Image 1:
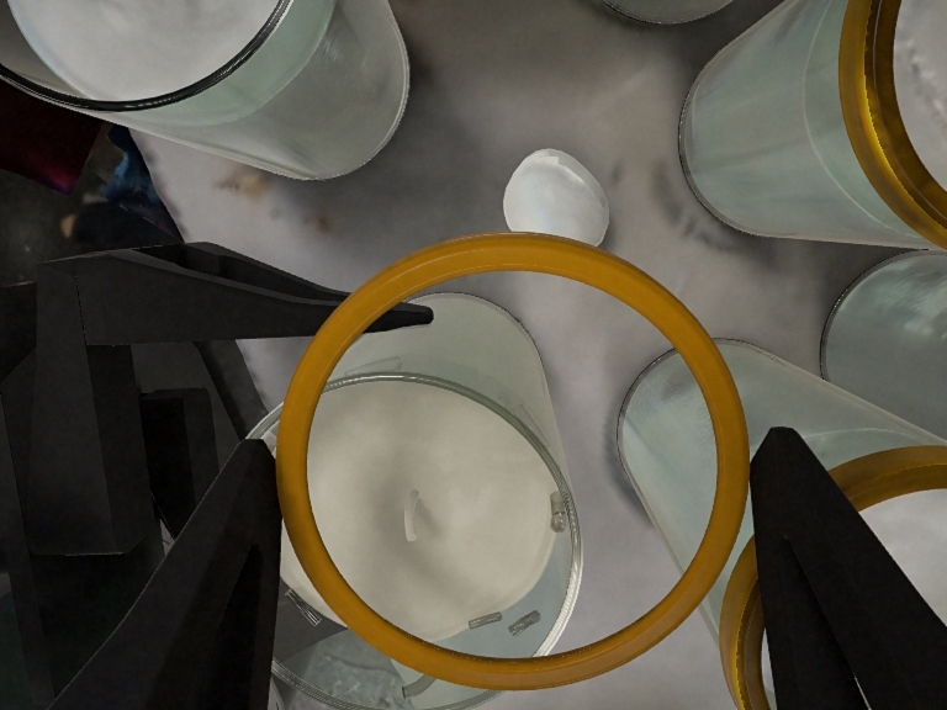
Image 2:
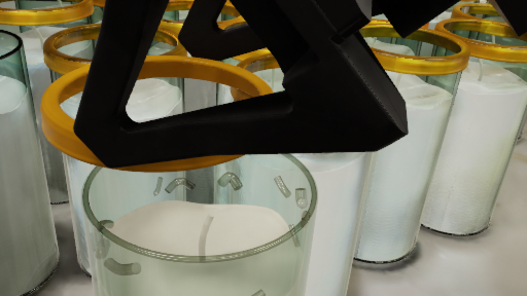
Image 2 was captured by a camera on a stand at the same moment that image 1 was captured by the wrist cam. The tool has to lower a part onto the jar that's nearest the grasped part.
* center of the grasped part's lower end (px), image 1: (509, 460)
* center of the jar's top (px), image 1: (394, 554)
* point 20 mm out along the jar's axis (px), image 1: (376, 609)
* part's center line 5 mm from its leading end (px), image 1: (510, 469)
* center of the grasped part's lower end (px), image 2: (164, 115)
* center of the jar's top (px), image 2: (203, 181)
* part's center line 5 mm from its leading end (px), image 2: (163, 101)
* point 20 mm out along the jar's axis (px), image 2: (203, 122)
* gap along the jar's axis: 9.2 mm
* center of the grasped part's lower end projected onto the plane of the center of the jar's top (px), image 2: (164, 139)
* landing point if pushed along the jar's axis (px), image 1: (509, 444)
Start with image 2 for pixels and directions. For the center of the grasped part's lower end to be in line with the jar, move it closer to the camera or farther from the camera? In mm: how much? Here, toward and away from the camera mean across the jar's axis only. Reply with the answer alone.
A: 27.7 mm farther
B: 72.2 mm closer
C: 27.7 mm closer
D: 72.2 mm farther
C
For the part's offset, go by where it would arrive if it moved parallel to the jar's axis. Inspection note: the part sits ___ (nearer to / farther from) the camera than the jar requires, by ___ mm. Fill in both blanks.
Farther from, 27.7 mm
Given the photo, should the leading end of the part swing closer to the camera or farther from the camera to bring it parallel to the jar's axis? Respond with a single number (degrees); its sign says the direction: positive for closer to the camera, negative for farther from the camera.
-1
